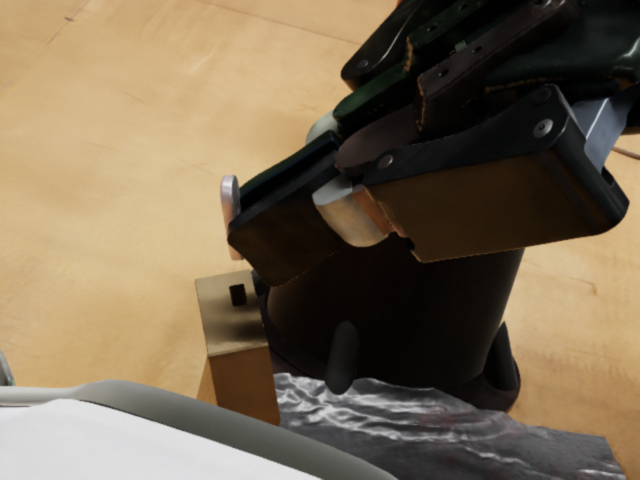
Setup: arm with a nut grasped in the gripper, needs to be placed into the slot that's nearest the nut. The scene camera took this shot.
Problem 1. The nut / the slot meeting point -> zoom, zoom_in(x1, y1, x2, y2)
zoom_in(110, 130, 360, 380)
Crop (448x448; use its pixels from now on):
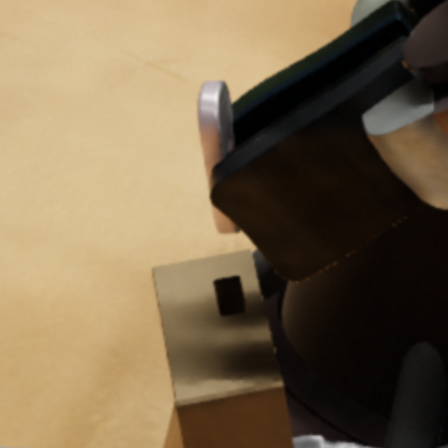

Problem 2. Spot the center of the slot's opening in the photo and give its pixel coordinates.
(230, 295)

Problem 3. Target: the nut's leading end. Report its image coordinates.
(233, 226)

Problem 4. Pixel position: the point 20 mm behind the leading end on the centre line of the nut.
(214, 111)

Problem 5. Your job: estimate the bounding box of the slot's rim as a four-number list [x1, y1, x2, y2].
[212, 274, 248, 317]

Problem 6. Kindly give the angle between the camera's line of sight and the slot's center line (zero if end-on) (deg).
58°

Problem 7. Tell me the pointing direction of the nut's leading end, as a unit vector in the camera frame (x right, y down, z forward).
[0.11, 0.85, 0.51]

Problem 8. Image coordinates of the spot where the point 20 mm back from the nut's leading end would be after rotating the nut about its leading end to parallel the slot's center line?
(213, 111)

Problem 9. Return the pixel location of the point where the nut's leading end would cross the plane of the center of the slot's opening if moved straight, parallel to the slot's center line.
(248, 317)

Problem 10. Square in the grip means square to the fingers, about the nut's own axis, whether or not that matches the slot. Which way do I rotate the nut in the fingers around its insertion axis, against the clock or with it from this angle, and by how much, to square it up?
Against the clock, 10°

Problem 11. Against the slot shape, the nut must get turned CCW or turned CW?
CCW

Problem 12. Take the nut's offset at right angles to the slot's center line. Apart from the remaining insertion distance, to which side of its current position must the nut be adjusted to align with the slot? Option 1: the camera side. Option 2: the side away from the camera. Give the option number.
2

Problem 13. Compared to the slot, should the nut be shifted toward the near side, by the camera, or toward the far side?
Toward the far side, 7.0 mm.

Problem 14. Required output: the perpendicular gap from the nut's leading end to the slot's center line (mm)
7.4 mm
